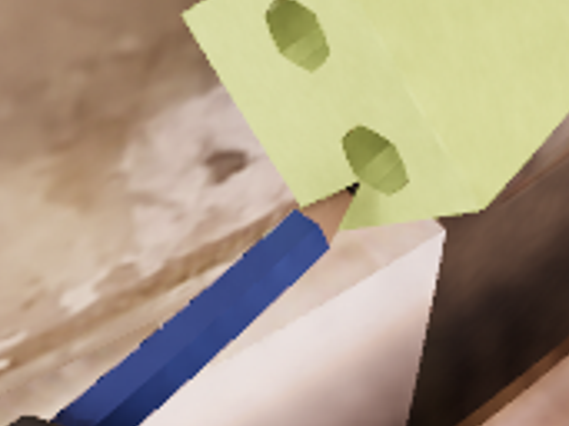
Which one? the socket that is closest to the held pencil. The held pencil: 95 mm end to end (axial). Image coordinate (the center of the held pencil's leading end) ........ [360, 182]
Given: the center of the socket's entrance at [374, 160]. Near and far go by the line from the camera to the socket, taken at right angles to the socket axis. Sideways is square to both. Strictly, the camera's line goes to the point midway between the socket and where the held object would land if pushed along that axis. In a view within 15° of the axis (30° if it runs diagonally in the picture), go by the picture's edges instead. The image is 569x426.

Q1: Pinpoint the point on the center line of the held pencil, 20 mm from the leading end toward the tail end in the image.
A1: [258, 277]
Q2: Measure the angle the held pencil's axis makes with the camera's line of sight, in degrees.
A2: 56°
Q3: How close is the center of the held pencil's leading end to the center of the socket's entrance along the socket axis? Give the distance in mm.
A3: 2 mm
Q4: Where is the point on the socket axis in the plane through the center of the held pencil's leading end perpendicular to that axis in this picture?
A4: [364, 169]
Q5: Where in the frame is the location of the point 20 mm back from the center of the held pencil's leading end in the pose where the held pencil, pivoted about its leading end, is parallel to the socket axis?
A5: [254, 274]
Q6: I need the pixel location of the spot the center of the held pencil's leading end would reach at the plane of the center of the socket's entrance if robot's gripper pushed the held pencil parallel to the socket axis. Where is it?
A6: [369, 173]
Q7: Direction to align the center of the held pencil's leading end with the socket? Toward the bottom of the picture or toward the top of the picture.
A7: up
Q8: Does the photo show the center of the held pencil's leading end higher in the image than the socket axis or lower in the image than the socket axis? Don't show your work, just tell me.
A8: lower
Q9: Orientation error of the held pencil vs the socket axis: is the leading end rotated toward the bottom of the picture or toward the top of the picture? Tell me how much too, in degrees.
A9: up, 2°
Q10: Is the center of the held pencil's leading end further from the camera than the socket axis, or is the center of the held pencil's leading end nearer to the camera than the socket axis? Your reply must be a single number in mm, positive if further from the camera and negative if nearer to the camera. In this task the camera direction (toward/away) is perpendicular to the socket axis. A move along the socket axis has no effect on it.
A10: 3
